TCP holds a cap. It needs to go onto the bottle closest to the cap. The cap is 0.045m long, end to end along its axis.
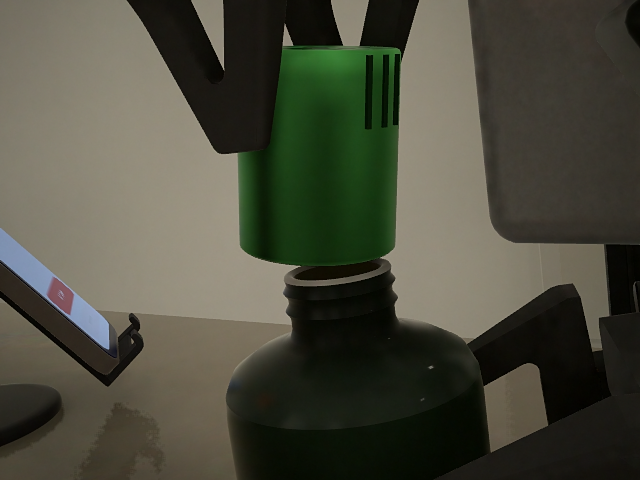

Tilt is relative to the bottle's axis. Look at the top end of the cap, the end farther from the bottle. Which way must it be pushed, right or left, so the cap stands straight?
Left
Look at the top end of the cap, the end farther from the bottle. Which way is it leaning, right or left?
Right
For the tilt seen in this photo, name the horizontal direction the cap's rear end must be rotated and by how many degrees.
Left, 7.8°
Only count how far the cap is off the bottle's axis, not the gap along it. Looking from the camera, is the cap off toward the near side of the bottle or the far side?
Far side
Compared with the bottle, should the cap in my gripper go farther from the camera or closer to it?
It should go closer to the camera.
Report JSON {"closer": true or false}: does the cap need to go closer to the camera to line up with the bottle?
{"closer": true}
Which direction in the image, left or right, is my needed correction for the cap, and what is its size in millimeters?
Right, 3.7 mm
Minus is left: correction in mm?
3.7 mm
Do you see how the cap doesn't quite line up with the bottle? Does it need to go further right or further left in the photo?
It needs to go further right.
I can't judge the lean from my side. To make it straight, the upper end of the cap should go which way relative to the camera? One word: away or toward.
away
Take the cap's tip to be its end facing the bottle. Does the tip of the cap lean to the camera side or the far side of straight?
It leans to the far side, by 5.8°.
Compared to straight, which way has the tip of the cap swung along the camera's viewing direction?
Away from the camera
